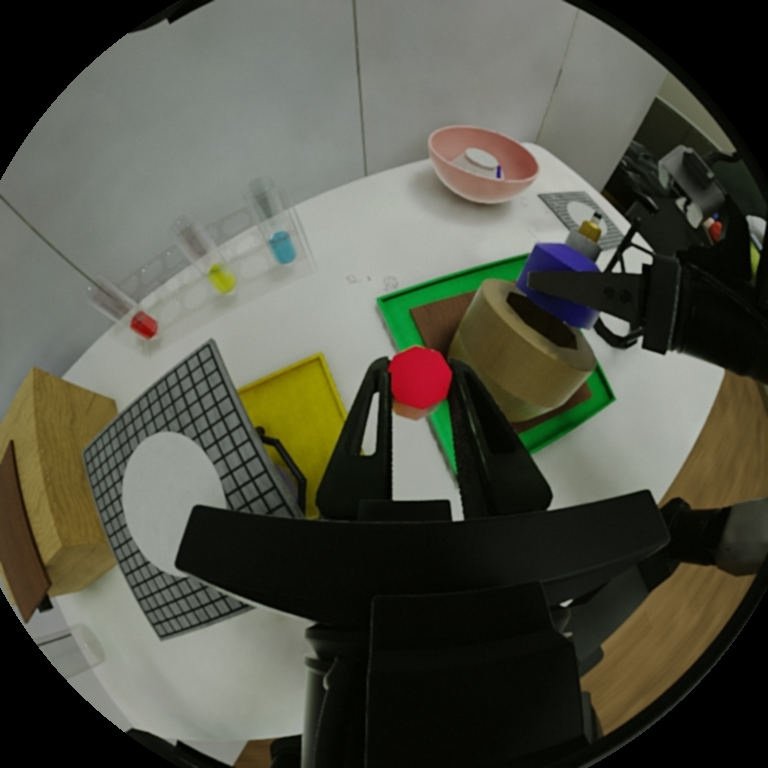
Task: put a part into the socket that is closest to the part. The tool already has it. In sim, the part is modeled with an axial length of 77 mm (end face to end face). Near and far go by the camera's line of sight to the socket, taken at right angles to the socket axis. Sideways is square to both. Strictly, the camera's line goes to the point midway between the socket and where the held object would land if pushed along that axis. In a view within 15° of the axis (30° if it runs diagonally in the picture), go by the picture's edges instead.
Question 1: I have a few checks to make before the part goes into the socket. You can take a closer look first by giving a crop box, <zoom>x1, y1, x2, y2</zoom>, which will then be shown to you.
<zoom>410, 150, 640, 380</zoom>
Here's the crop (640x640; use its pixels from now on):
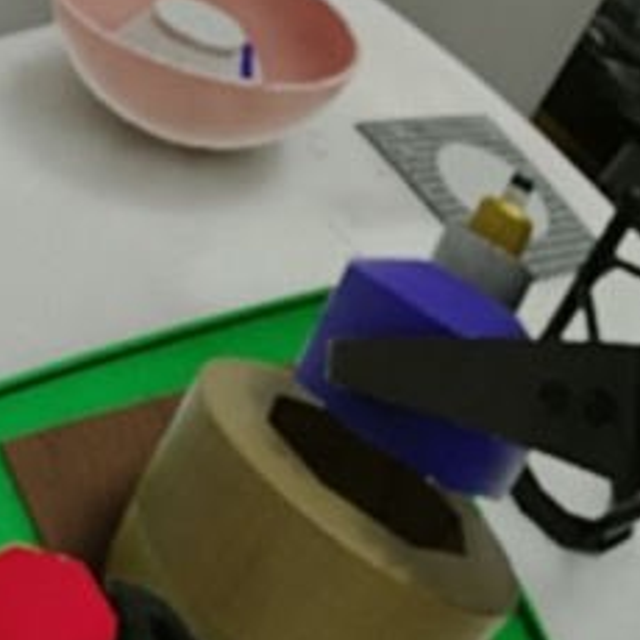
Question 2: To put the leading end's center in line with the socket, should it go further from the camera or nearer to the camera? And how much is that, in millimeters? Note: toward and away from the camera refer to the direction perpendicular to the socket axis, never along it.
Can't tell exactly from this view: somewhere between 5.0 mm nearer and 7.0 mm further. A closer look or another angle would help.
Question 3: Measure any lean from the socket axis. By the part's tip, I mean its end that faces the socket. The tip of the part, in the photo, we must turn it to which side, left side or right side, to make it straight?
left
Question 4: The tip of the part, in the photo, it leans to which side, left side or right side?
right
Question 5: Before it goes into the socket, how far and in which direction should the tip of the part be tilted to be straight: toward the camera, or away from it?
1.9° away from the camera
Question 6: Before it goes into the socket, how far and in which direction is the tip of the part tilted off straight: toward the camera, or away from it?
1.9° toward the camera
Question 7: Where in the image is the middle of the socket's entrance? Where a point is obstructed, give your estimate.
(371, 470)
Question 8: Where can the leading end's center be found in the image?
(397, 426)
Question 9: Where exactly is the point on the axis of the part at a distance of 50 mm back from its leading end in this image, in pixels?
(482, 266)
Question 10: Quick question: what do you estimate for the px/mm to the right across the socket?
3.6
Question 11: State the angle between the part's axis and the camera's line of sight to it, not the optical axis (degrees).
78.1°
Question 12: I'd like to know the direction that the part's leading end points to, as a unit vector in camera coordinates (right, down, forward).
[-0.26, 0.72, 0.64]
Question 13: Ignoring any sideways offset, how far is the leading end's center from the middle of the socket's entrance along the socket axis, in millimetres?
14.7 mm
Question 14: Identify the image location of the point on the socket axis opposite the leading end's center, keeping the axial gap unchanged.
(399, 428)
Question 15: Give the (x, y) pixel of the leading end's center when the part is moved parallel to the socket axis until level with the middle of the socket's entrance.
(369, 468)
